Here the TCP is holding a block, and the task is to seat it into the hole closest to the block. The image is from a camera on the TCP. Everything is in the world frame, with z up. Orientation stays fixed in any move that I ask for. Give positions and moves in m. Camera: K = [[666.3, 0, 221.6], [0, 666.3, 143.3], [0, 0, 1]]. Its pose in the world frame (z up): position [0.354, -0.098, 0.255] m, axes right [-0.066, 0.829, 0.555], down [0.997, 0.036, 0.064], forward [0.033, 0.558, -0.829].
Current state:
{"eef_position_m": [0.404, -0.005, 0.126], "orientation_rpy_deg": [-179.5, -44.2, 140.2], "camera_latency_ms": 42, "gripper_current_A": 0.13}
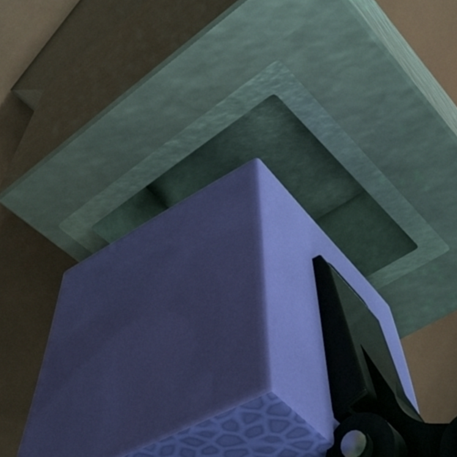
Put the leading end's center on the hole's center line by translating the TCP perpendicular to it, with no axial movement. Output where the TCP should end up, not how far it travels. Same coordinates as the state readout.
[0.397, -0.002, 0.133]
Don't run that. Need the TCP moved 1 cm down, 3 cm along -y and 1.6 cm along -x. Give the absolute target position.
[0.388, -0.035, 0.116]
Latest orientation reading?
[-179.5, -44.2, 140.2]
